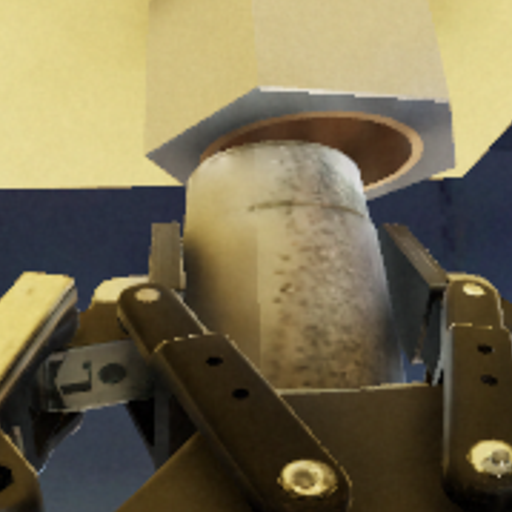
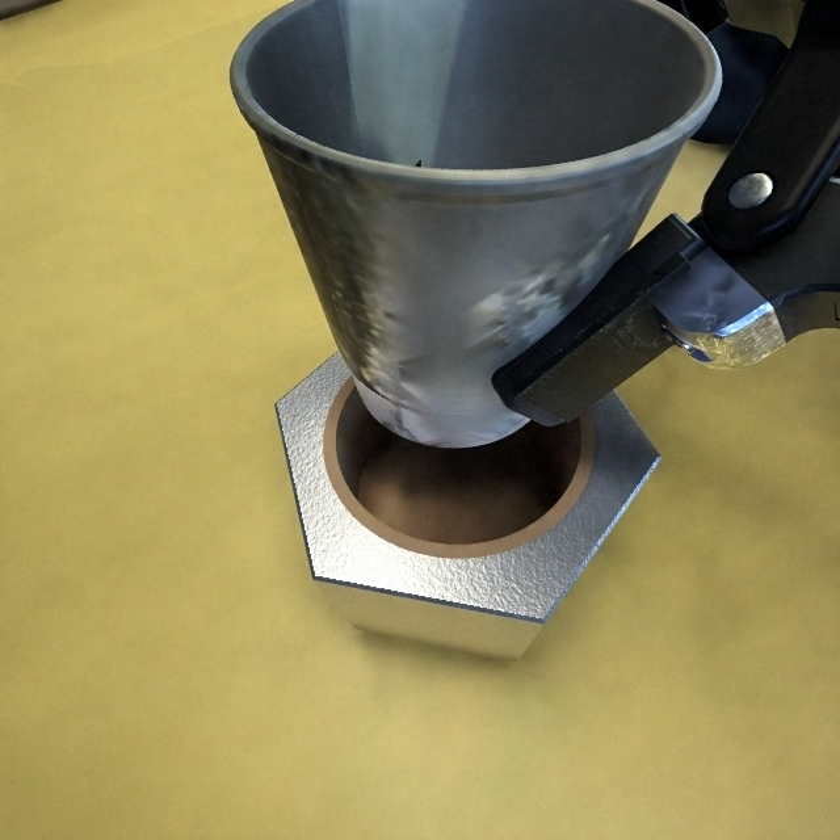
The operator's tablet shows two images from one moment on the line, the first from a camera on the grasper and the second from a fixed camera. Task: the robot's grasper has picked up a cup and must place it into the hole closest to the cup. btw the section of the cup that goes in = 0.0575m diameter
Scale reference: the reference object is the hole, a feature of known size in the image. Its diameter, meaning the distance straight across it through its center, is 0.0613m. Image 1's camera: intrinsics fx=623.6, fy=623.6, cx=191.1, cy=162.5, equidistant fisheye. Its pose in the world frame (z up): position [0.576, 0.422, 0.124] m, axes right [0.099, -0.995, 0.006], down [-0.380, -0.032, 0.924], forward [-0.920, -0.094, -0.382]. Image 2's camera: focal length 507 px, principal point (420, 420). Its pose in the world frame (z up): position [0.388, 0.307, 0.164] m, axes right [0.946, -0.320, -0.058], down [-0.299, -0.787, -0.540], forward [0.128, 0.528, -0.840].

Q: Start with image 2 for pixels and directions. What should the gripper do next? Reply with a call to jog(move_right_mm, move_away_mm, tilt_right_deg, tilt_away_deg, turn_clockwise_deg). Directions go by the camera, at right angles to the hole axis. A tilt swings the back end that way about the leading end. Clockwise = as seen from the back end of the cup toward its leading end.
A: jog(1.2, -13.3, -2, -1, 0)
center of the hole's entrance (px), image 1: (311, 163)
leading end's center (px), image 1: (273, 177)
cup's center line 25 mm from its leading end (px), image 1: (278, 263)
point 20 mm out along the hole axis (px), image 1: (316, 228)
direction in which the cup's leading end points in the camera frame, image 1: [-0.01, -0.91, 0.42]
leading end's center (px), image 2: (452, 370)
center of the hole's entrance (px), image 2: (456, 428)
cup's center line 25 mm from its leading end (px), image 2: (456, 296)
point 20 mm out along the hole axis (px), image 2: (457, 379)
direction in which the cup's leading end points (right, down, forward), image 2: [0.01, 0.56, 0.83]
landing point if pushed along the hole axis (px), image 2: (452, 385)
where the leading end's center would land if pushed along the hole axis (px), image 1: (271, 157)
